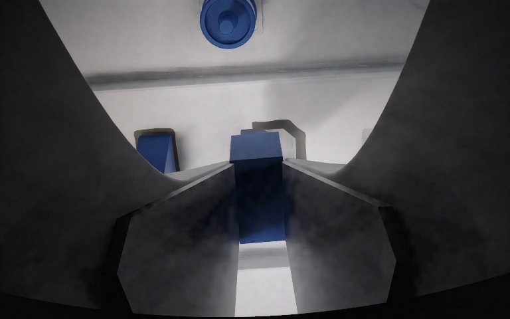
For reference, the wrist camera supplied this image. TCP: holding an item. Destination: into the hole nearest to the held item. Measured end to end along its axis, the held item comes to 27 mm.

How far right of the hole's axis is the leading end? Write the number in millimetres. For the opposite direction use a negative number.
-6.3
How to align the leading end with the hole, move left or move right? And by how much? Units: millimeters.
6.3 mm right
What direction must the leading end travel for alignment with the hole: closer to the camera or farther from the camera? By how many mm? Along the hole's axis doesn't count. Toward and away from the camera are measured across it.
7.8 mm farther
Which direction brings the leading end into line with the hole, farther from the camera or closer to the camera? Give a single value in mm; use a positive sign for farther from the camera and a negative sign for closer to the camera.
7.8
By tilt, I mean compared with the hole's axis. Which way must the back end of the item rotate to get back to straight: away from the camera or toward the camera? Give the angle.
Away from the camera, 2°
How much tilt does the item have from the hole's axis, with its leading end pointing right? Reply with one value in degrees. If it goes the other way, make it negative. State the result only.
-1
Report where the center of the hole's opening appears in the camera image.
x=280, y=157
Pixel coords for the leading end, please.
x=258, y=157
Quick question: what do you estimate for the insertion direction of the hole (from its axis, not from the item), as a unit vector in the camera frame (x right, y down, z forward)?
[-0.01, -0.41, 0.91]
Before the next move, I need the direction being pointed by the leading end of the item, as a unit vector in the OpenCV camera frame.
[-0.01, -0.38, 0.93]
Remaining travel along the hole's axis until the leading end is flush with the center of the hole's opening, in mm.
16.5 mm
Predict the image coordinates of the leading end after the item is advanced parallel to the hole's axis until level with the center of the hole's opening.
x=257, y=135
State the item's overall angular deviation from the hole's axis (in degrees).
2
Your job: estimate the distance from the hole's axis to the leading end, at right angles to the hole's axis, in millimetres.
10.0
